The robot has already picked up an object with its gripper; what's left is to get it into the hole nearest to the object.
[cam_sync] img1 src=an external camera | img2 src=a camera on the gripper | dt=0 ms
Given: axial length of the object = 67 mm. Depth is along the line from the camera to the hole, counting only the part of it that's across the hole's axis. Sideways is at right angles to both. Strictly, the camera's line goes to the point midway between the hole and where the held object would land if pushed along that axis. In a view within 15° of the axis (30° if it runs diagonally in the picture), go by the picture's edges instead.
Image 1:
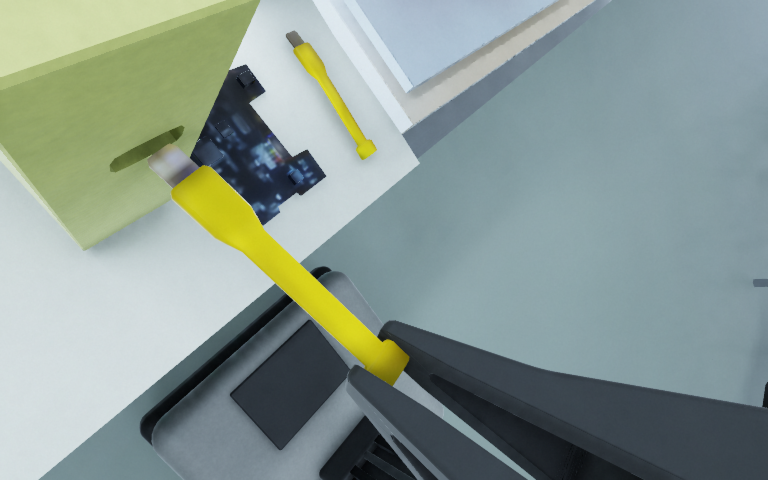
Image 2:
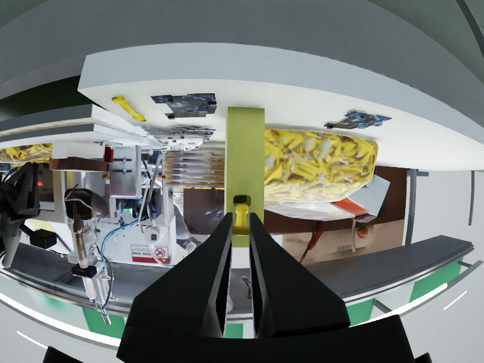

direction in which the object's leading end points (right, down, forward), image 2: [0.01, -0.11, 0.99]
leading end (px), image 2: [242, 205]
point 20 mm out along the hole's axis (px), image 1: [215, 231]
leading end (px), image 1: [158, 152]
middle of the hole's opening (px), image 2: [242, 201]
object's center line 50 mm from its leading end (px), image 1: [343, 325]
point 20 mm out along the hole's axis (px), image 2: [245, 203]
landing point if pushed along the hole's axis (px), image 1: [150, 142]
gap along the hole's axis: 0.2 cm
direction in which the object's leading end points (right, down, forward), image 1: [-0.68, -0.70, -0.21]
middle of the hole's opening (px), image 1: [148, 148]

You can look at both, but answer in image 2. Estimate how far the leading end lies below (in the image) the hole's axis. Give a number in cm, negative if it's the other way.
0.3

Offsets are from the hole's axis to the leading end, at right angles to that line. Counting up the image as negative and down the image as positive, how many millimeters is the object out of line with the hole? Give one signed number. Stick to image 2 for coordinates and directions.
+3 mm
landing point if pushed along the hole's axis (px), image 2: [241, 205]

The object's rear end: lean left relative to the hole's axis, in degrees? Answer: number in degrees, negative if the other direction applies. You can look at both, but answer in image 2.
7

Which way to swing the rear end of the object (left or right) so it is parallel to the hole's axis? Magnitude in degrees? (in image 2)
right, 7°

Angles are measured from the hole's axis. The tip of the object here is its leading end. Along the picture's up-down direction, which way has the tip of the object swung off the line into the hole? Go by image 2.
Upward

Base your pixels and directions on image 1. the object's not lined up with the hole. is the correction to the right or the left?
to the left

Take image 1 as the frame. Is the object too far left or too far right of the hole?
right
